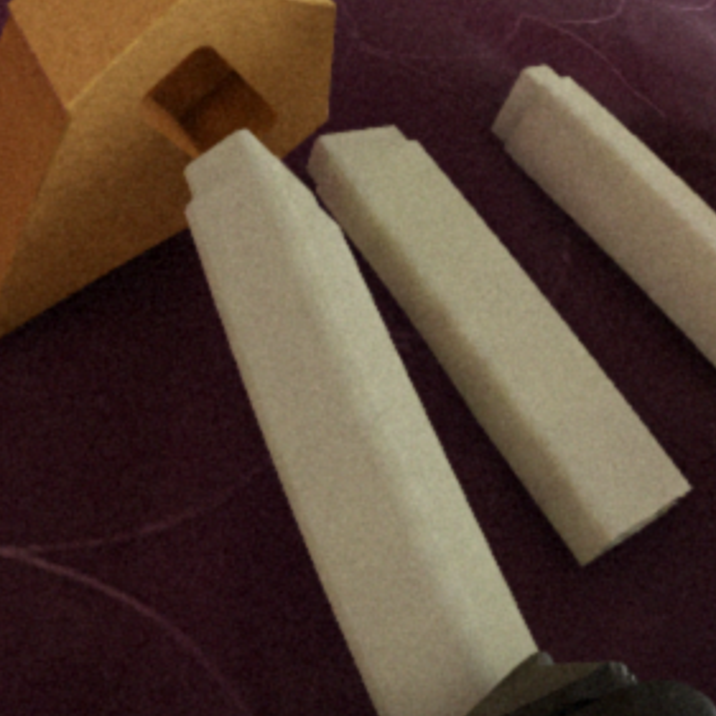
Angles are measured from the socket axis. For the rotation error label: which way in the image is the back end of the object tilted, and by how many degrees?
Left, 11°
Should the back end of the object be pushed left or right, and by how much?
Right, 11°
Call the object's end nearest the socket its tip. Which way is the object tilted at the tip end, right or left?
Right
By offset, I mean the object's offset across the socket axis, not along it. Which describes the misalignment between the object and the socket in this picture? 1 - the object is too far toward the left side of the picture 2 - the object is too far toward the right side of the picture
1
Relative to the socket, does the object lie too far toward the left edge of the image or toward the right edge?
It lies too far toward the left edge.
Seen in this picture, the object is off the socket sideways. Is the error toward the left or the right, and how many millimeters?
Toward the left, 2.1 mm
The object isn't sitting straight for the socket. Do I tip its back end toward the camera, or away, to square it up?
Away
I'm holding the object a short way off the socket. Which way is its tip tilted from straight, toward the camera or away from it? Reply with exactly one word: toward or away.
away
